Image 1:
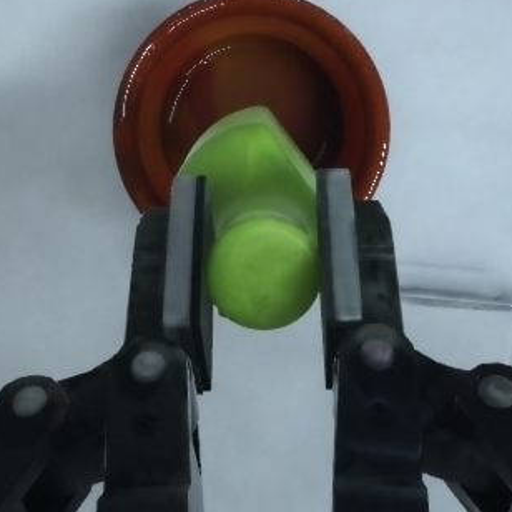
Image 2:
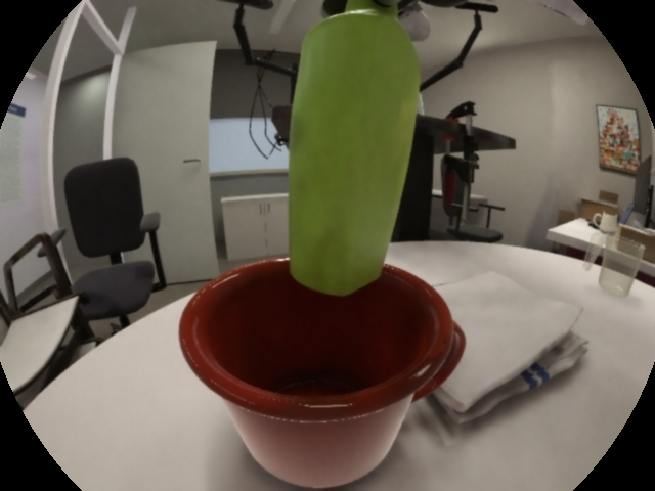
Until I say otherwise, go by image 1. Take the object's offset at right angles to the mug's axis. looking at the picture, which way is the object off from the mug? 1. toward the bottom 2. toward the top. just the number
1

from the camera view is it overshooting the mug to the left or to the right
to the right

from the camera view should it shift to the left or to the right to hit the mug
to the left

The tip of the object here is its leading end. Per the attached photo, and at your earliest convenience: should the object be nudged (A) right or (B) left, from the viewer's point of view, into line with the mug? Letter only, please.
B

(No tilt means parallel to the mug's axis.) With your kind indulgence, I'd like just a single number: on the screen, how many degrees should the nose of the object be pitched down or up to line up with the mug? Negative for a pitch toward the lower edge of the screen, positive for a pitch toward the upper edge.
-7°
